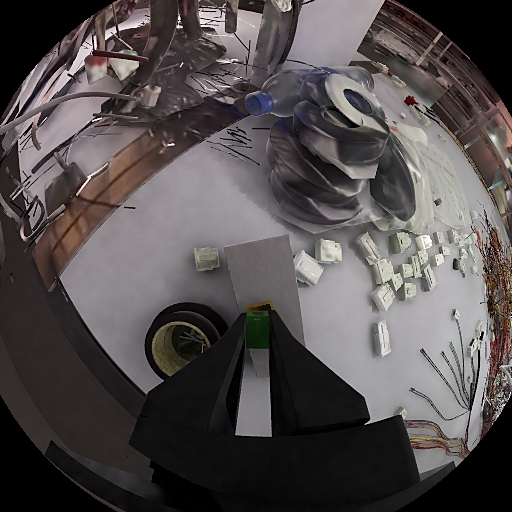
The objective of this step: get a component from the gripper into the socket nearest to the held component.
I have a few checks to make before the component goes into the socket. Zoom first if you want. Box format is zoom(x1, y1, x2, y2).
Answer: zoom(200, 270, 300, 370)
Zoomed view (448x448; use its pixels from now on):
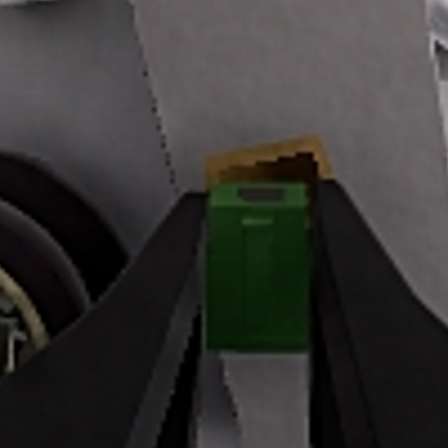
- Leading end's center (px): (258, 250)
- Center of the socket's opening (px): (280, 233)
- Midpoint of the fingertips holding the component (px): (259, 221)
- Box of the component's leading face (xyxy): [205, 179, 312, 316]
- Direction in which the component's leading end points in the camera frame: [0.03, -0.14, 0.99]
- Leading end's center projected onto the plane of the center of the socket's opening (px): (258, 246)
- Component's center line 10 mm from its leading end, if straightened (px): (261, 289)
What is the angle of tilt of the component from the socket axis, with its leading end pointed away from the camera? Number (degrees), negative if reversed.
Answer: 1
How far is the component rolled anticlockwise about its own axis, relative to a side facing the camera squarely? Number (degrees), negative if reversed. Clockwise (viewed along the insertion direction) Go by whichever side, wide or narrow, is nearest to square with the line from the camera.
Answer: 2
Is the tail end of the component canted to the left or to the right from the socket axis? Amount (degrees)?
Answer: Left, 3 degrees
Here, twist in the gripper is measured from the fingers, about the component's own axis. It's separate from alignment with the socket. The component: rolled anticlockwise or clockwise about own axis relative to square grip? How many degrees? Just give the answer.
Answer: Anticlockwise, 1 degree
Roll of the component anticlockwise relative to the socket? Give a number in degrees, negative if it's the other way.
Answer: -11
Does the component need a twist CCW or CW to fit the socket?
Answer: It needs an 11° twist CCW.
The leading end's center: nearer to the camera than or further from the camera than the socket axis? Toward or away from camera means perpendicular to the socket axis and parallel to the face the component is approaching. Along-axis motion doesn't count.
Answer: Further
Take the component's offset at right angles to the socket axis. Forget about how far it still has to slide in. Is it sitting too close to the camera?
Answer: No
